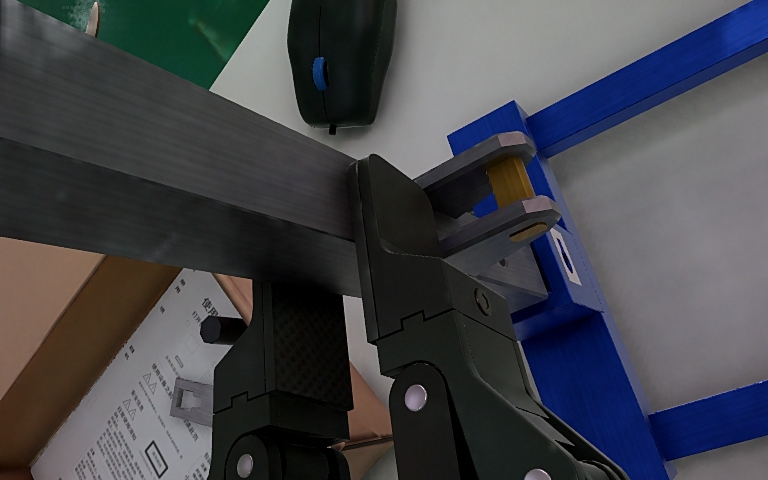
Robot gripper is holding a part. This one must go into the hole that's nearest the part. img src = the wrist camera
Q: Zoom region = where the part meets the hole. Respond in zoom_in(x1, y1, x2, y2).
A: zoom_in(430, 160, 610, 340)
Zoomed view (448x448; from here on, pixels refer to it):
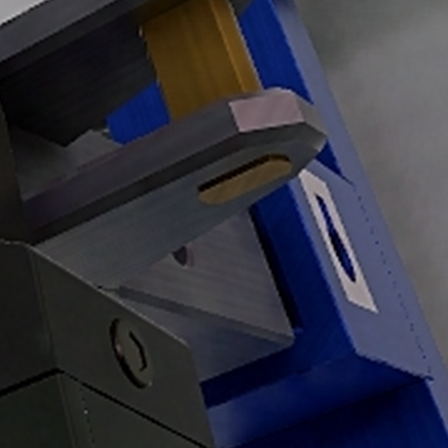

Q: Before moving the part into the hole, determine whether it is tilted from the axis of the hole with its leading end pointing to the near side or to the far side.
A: near side

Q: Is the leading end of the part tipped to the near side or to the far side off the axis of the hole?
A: near side

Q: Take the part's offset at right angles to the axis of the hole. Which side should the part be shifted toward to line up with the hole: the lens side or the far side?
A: the far side

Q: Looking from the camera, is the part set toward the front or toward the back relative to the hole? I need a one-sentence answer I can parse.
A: It is set toward the front.

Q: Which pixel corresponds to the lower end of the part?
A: (200, 299)

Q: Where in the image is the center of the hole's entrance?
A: (195, 282)

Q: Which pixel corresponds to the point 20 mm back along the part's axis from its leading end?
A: (133, 278)

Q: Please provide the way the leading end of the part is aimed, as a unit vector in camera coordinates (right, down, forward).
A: [0.55, 0.17, 0.82]

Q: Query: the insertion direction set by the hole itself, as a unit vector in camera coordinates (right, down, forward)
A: [0.50, 0.17, 0.85]

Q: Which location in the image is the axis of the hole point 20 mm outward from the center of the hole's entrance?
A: (139, 261)

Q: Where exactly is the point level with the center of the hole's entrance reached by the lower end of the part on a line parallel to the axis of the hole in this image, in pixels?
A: (212, 303)
